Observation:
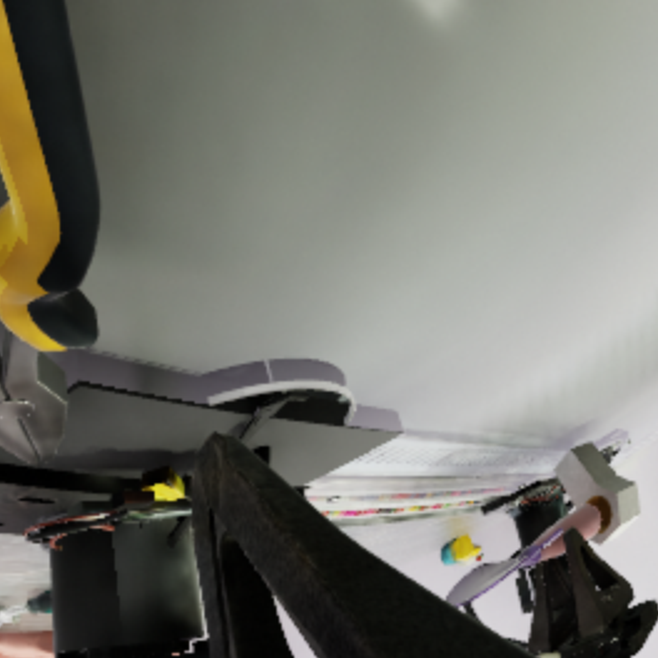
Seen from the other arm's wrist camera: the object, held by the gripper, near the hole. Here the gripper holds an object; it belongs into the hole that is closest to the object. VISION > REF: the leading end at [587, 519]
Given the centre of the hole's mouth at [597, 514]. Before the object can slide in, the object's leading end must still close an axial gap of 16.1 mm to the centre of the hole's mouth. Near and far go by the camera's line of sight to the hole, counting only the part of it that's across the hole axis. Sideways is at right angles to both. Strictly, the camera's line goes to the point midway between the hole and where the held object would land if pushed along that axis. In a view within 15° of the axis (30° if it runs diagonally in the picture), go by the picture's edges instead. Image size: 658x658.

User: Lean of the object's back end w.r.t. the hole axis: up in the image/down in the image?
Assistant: down
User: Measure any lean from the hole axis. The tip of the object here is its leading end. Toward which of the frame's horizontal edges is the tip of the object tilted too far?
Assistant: Toward the top edge
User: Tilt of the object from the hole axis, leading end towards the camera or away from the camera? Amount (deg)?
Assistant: away, 9°
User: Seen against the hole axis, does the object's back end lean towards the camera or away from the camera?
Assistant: towards
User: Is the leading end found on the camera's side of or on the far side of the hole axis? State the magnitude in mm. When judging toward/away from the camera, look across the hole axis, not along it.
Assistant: Hard to tell from this view: somewhere between 5.0 mm to the camera's side and 6.0 mm to the far side. A closer look or another angle would help.
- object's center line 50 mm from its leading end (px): [564, 538]
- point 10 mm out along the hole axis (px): [591, 517]
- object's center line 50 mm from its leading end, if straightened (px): [554, 535]
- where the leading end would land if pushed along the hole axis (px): [597, 514]
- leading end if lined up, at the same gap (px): [587, 519]
